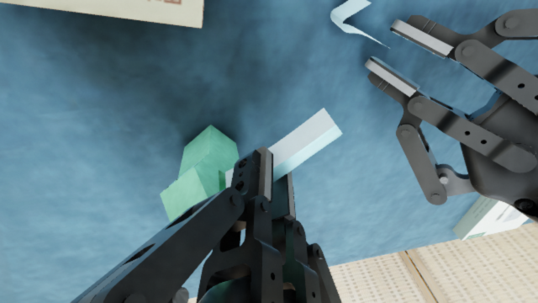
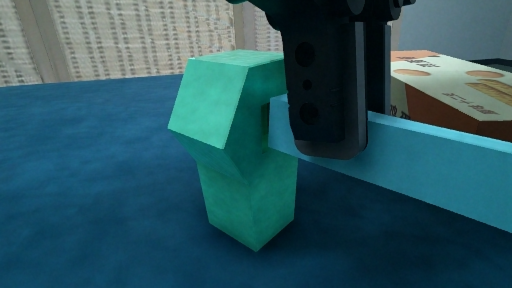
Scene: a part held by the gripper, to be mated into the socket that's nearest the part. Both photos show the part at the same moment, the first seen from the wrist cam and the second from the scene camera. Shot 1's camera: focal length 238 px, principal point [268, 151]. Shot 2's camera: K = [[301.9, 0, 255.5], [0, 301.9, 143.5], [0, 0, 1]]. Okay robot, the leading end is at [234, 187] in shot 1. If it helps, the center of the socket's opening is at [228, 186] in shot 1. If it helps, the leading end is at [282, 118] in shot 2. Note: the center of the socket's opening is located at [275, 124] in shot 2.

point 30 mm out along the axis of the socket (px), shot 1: [262, 162]
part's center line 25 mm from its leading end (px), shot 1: [263, 167]
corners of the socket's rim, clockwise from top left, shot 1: [218, 169], [236, 180], [239, 203], [219, 193]
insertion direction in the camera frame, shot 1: [-0.77, 0.56, 0.32]
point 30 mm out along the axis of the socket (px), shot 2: [344, 142]
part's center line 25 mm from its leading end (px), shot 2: [341, 135]
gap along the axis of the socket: 4 mm
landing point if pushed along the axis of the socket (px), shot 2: [273, 116]
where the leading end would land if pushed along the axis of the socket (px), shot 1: [230, 191]

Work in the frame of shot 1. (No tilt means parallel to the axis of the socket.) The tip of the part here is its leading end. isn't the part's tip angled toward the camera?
yes

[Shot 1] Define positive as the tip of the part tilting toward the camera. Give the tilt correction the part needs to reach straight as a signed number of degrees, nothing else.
-2

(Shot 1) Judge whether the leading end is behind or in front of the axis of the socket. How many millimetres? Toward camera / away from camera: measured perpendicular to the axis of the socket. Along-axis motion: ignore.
in front, 2 mm
